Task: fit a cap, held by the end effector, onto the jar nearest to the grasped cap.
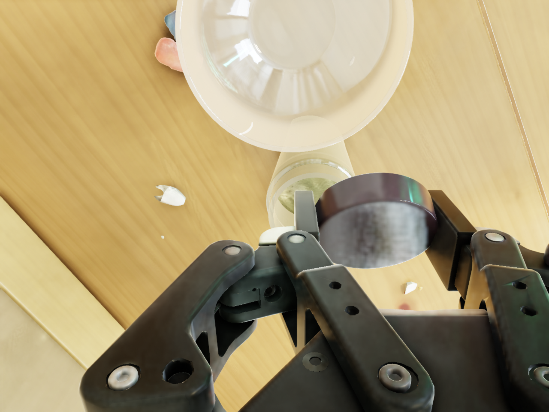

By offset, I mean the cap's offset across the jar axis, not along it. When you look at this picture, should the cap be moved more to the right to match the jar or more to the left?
left
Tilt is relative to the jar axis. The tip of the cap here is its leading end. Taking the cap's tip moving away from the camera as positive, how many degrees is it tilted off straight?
-25°
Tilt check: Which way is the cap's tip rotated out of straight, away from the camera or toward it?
The tip is rotated 25° toward the camera.
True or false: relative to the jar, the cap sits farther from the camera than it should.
False
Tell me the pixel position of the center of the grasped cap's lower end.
(370, 212)
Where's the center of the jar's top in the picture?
(314, 215)
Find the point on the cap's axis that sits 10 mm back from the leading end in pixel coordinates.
(373, 234)
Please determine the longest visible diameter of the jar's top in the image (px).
94 px
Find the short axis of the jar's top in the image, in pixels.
81 px
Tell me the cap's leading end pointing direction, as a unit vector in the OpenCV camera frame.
[0.02, -0.79, 0.62]
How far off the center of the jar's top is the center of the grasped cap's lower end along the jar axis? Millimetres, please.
12.1 mm
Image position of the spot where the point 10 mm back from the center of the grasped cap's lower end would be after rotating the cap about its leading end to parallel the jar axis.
(374, 224)
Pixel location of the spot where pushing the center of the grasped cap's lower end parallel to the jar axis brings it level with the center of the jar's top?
(365, 198)
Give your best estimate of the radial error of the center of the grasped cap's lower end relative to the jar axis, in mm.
21.6 mm
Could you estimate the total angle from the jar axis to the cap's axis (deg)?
26°
